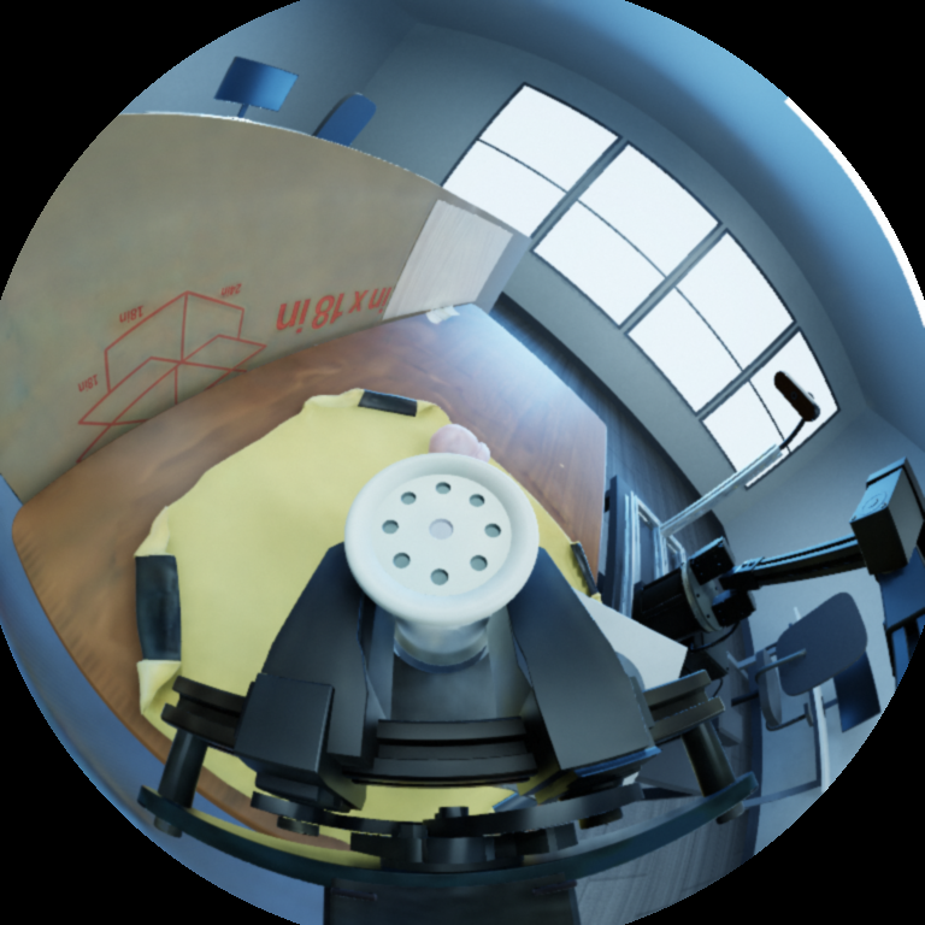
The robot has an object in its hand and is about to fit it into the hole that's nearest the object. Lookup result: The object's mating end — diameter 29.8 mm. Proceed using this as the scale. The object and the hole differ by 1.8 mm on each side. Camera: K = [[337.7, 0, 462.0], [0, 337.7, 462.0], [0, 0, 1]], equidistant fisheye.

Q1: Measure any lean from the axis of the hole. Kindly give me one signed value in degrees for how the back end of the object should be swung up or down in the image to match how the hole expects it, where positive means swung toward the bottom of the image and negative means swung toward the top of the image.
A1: +2°
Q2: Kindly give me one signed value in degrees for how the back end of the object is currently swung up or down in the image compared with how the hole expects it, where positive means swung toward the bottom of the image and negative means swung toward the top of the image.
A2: -2°
